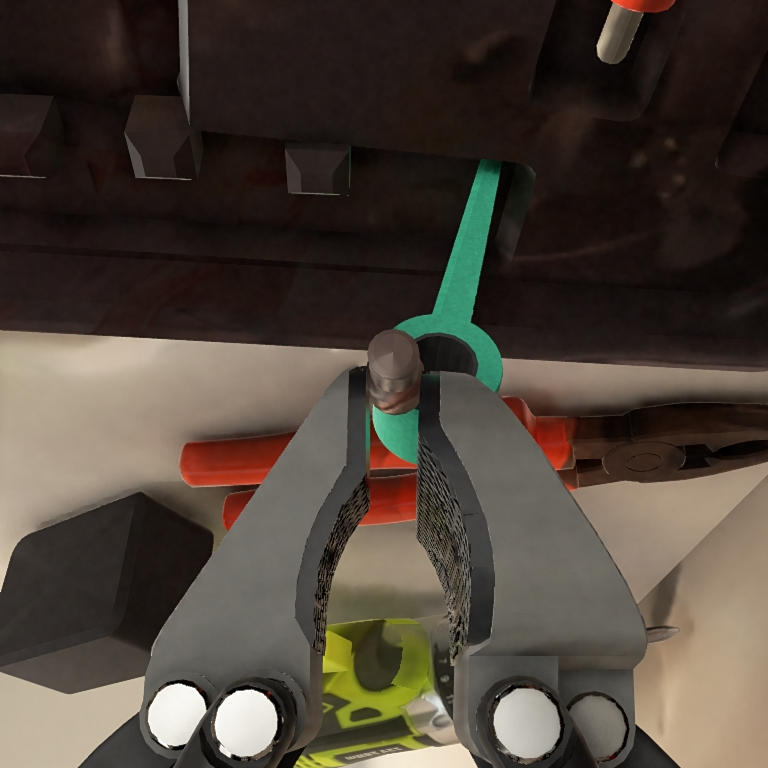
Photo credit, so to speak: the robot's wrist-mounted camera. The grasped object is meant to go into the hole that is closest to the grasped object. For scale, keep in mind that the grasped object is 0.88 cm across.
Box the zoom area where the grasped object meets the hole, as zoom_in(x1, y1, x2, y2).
zoom_in(280, 200, 570, 490)
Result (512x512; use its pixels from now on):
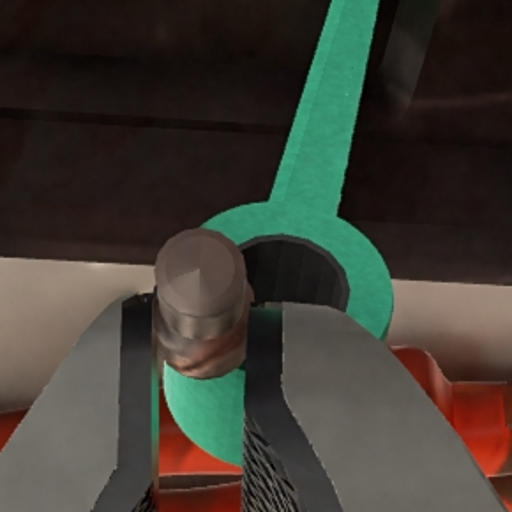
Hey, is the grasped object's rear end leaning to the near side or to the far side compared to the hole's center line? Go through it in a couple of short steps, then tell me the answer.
If it were straight, the grasped object would be seen about 36° from end-on
It's seen about 14° from end-on
Its rear end leans 36 - 14 = 22° to the near side, so its leading end points to the far side
Final answer: near side
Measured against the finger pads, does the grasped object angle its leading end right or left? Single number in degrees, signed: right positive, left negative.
0
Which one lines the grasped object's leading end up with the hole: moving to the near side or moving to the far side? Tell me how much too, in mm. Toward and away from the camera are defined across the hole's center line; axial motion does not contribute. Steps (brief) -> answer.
Leading end at [204, 333], hole at [282, 286]
Gap along the axis ≈ 1.5 mm
Pushed straight in, it lands at [203, 343]
Its miss has a component of 66.5 px to the near side
Scale that way ≈ 8.78 px/mm
Offset = 66.5 / 8.78 = 7.6 mm
Final answer: 7.6 mm to the far side
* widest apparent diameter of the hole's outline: 121 px
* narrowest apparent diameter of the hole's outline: 94 px
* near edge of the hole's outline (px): [276, 335]
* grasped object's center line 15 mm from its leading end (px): [201, 287]
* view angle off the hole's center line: 38 degrees
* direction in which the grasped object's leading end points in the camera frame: [0.03, 0.25, 0.97]
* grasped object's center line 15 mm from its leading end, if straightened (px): [214, 228]
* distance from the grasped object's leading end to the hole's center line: 10.0 mm
